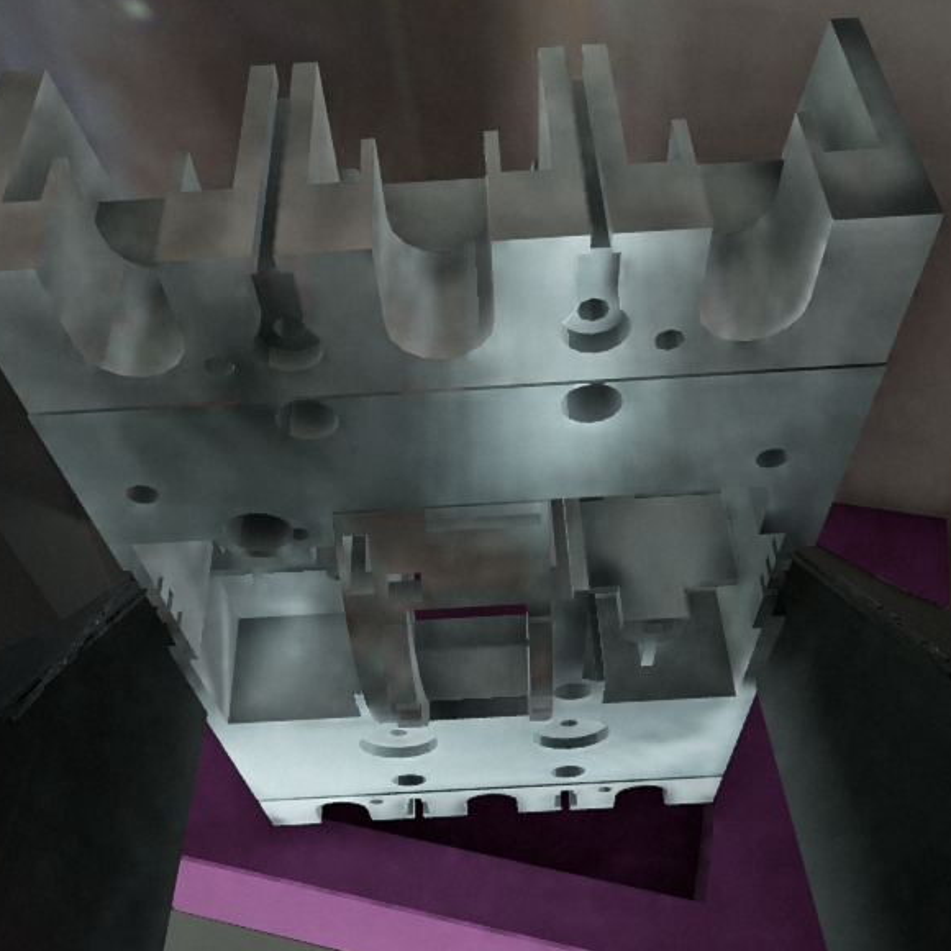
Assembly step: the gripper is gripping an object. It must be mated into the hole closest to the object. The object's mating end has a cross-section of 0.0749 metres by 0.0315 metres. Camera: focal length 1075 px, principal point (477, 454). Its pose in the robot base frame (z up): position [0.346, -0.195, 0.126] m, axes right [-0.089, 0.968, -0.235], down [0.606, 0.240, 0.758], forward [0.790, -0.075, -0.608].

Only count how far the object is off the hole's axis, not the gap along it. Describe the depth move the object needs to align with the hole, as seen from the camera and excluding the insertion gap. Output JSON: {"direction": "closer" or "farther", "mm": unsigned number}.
{"direction": "closer", "mm": 5}

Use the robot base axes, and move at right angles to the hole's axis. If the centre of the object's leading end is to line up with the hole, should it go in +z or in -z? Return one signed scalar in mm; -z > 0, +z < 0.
-4

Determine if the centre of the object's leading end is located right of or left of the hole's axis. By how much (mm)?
left, 1 mm

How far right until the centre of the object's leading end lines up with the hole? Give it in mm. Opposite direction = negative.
1

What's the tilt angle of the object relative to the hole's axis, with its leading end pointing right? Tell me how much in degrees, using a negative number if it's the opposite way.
0

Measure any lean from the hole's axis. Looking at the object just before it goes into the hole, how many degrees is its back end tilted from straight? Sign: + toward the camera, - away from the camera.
+4°

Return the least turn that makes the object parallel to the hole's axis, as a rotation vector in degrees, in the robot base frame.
[0, -3, 2]

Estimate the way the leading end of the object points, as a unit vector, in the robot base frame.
[0.99, 0.13, -0.06]

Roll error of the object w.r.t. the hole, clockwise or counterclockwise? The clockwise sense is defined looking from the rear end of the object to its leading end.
counterclockwise

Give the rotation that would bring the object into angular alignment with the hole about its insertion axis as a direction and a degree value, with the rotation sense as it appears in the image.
clockwise 16 deg
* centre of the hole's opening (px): (495, 757)
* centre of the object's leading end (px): (488, 727)
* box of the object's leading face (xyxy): [274, 637, 712, 825]
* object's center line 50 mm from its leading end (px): (475, 592)
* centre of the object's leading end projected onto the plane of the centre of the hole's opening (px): (489, 734)
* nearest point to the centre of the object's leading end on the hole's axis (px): (494, 750)
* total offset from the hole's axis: 5 mm
